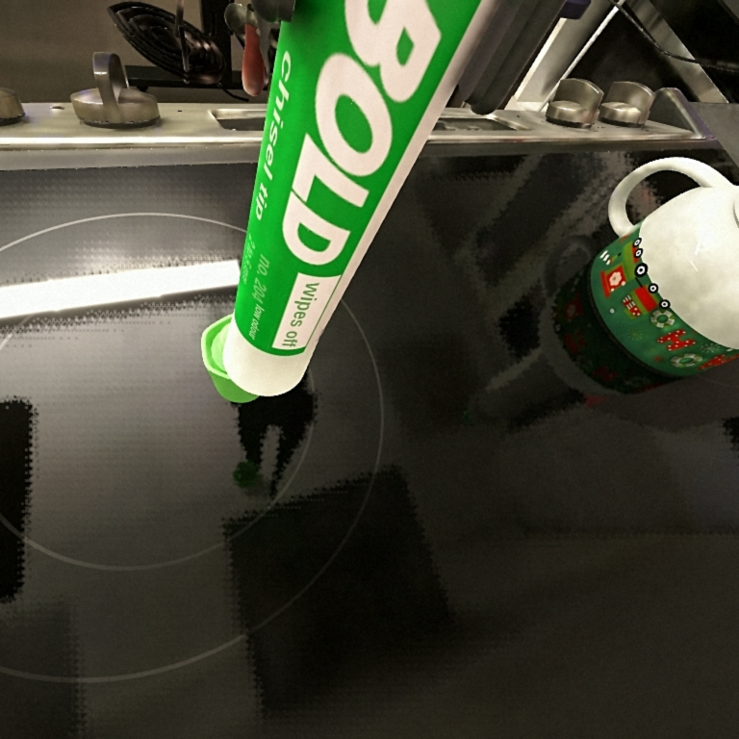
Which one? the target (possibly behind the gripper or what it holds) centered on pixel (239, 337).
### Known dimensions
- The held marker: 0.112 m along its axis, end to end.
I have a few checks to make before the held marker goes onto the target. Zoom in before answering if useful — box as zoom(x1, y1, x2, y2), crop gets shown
zoom(140, 240, 350, 450)
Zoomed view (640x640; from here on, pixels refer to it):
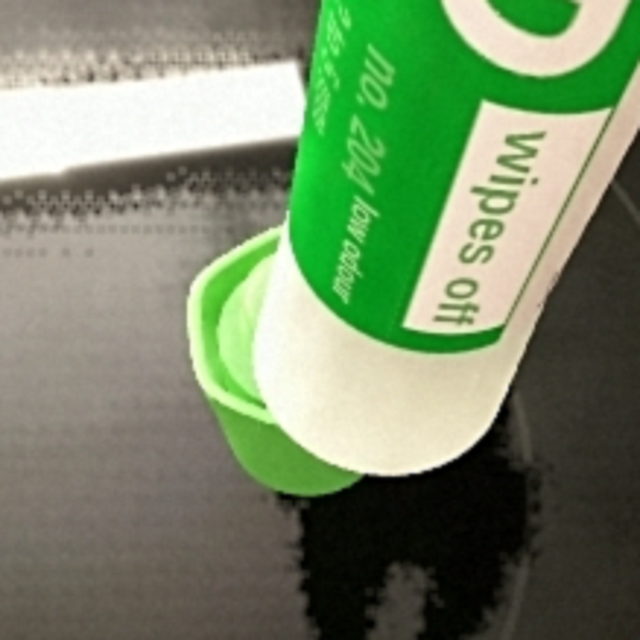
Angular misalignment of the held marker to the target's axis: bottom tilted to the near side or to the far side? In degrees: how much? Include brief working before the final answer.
Bottom at (383, 361)
30 mm back along its center line: (464, 129)
If it were straight, that would be at (402, 148)
The difference has a component of 25.2 px to the far side
At about 15.21 px/mm, that's 25.2 / 15.21 = 1.7 mm
Its top leans asin(1.7 / 30) = 3° that way, so its bottom points to the near side
Final answer: 3 degrees to the near side
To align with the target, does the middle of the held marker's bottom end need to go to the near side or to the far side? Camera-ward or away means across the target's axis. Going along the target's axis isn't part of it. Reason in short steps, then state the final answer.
Bottom at (383, 361), target at (304, 297)
Gap along the axis ≈ 2.9 mm
Pushed straight on, it lands at (382, 376)
Its miss has a component of 76.2 px to the near side
Scale that way ≈ 11.49 px/mm
Offset = 76.2 / 11.49 = 6.6 mm
Final answer: Far side
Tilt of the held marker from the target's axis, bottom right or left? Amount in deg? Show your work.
Bottom at (383, 361)
30 mm back along its center line: (464, 129)
If it were straight, that would be at (402, 148)
The difference has a component of 61.9 px right
At about 18.2 px/mm, that's 61.9 / 18.2 = 3.4 mm
Its top leans asin(3.4 / 30) = 7° that way, so its bottom points left
Final answer: 7 degrees left
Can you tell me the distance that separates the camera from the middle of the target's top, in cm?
10.4 cm
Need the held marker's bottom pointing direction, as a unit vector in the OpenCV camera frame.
[-0.36, 0.42, 0.83]
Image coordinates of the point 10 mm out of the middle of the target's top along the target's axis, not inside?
(301, 237)
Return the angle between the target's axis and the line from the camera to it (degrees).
26
